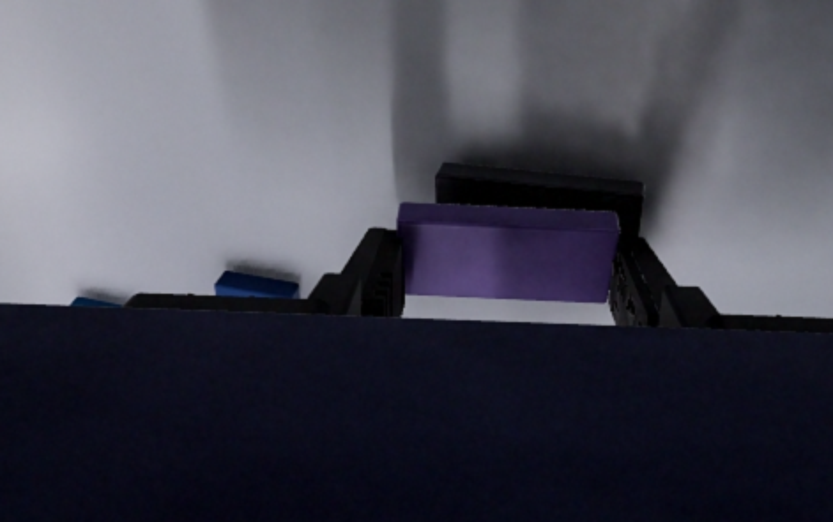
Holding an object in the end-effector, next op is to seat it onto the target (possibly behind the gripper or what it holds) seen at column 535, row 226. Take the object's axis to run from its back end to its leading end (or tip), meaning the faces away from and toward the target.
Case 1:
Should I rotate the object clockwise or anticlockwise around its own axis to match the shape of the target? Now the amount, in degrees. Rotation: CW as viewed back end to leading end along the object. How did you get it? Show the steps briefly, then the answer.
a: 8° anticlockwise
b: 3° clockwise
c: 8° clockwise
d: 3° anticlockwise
Across its leading end, its midline runs from [400, 238] to [610, 248]
Matched to the target, that would run from [400, 242] to [611, 244]
So it's rolled about 3° clockwise
Answer: d
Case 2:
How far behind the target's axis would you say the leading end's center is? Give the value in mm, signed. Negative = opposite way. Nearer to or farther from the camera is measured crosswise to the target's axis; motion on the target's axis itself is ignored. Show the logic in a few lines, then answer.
Leading end at [505, 243], target at [535, 226]
Gap along the axis ≈ 7.0 mm
Pushed straight on, it lands at [511, 225]
Its miss has a component of 5.5 px away from the viewer
Scale that way ≈ 4.01 px/mm
Offset = 5.5 / 4.01 = 1.4 mm
Answer: 1.4
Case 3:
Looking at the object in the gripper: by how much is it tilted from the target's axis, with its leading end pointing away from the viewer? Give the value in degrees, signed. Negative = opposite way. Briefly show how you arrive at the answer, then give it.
Leading end at [505, 243]
10 mm back along its center line: [505, 275]
If it were straight, that would be at [496, 270]
The difference has a component of 2.9 px away from the viewer
At about 4.14 px/mm, that's 2.9 / 4.14 = 0.7 mm
Its back end leans asin(0.7 / 10) = 4° that way, so its leading end points toward the viewer
Answer: -4
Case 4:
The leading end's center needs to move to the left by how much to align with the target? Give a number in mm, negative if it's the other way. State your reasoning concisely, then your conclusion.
Leading end at [505, 243], target at [535, 226]
Gap along the axis ≈ 7.0 mm
Pushed straight on, it lands at [511, 225]
Its miss has a component of 23.1 px to the left
Scale that way ≈ 4.77 px/mm
Offset = 23.1 / 4.77 = 4.8 mm
Answer: -4.8
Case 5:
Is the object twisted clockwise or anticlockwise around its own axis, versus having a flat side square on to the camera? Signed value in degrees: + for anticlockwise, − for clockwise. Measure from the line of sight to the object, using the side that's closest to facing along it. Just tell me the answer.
-3
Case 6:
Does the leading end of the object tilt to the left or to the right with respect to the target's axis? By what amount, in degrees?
11° left
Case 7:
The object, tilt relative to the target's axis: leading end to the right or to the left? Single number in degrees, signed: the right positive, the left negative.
-11
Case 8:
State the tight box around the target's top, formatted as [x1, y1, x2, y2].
[432, 174, 645, 277]
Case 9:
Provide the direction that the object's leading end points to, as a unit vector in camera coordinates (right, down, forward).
[0.02, -0.66, 0.75]
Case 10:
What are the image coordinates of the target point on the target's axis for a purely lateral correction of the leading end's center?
[530, 244]
